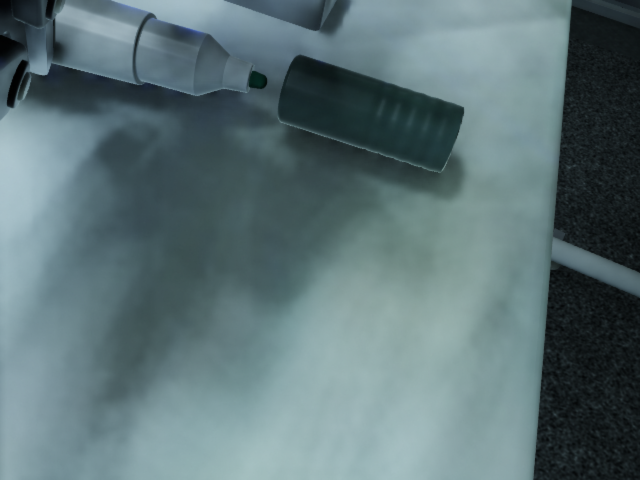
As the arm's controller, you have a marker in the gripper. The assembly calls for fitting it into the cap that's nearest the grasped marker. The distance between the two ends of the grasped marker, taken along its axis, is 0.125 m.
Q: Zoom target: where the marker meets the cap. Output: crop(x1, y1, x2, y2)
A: crop(160, 0, 360, 200)
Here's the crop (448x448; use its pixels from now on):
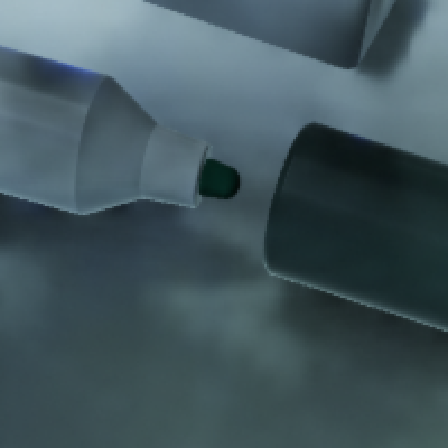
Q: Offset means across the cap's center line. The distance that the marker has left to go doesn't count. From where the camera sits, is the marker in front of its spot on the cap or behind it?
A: in front
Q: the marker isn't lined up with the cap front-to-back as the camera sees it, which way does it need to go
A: back, away from the camera
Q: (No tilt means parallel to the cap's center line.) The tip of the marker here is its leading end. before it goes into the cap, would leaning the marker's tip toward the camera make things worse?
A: no
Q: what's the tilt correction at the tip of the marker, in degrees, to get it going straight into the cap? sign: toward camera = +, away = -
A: +7°
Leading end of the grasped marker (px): x=239, y=186
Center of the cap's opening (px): x=288, y=198
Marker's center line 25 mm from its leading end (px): x=16, y=124
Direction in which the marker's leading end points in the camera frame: [0.97, 0.26, 0.04]
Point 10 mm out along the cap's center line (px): x=204, y=170
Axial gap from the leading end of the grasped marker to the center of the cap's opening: 5 mm
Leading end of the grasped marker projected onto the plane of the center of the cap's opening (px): x=284, y=200
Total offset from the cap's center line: 2 mm
